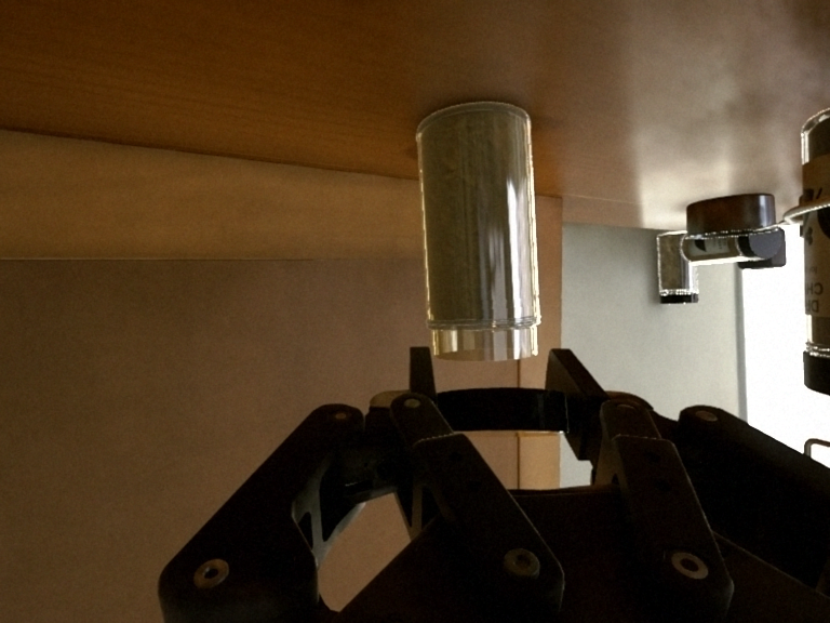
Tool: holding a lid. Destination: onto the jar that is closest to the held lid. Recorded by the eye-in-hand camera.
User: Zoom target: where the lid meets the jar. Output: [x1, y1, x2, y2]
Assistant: [370, 280, 650, 560]
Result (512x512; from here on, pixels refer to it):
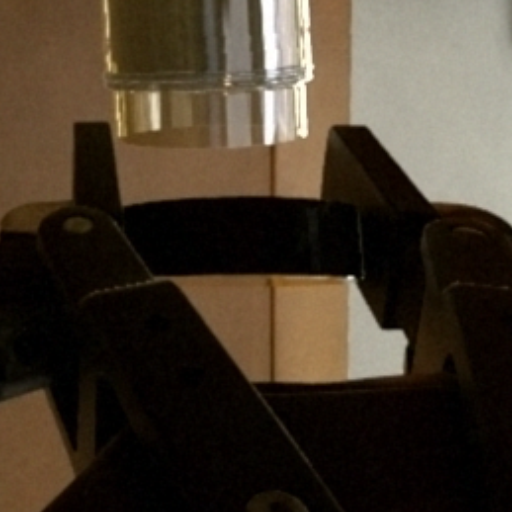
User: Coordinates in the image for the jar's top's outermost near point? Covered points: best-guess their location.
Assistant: [209, 148]
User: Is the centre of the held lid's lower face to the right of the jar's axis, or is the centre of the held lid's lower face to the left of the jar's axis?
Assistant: Right
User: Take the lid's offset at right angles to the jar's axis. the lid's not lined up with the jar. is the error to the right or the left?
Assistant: to the right
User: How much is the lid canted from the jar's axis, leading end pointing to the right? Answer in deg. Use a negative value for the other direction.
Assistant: 0
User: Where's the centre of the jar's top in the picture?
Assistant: [209, 135]
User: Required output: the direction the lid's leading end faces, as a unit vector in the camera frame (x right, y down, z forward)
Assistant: [0.00, -0.95, 0.30]
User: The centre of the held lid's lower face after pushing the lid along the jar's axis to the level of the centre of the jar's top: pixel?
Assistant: [227, 152]
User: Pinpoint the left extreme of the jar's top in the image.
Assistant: [115, 138]
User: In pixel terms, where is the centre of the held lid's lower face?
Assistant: [230, 212]
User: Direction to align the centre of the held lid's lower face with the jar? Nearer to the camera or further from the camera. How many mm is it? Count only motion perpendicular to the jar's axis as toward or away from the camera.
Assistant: Unclear from this view: probably between 19.0 mm further and 33.0 mm further. I'd look again from closer, or from another side.
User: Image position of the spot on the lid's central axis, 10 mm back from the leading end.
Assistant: [233, 268]
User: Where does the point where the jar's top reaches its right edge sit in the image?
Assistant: [306, 132]
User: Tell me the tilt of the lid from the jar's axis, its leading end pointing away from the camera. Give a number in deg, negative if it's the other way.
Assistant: +19
